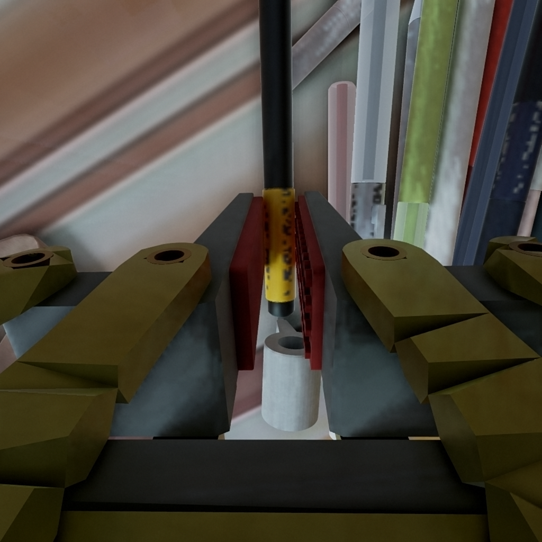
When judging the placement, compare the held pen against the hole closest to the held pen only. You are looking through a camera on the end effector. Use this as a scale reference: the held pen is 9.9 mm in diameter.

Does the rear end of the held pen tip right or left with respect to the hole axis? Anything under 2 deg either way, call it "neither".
left
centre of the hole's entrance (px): [293, 342]
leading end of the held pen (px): [281, 313]
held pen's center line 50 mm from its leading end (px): [277, 156]
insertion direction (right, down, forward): [-0.04, 0.98, 0.21]
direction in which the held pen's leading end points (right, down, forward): [0.03, 0.98, 0.21]
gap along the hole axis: 10 mm
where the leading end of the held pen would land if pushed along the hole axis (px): [279, 341]
